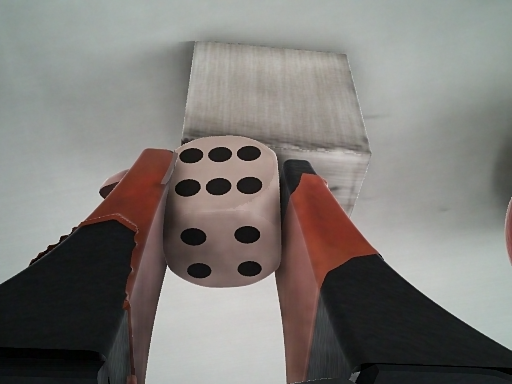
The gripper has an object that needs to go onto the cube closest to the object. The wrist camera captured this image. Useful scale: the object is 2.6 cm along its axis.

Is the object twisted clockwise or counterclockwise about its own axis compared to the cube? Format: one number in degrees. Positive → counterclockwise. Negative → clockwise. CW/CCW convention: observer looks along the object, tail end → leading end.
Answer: 8
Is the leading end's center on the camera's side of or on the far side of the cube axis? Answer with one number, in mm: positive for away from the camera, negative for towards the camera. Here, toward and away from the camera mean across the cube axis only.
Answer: -15.1
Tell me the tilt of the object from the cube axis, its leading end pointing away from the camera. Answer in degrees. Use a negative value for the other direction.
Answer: 2
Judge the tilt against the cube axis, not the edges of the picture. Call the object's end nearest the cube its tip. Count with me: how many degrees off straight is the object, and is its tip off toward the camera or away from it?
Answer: 2 degrees, away from the camera.
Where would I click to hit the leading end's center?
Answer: (225, 175)
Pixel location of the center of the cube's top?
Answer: (267, 212)
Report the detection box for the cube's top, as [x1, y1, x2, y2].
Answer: [179, 140, 374, 269]
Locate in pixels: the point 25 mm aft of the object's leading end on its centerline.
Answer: (222, 249)
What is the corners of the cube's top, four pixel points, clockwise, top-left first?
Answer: (180, 140), (374, 154), (334, 269), (179, 260)
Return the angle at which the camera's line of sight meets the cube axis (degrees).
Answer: 48 degrees
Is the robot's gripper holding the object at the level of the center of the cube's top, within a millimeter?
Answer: Yes
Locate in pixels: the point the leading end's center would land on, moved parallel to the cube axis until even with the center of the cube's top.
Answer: (225, 173)
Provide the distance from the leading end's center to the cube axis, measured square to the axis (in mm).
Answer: 18.8 mm
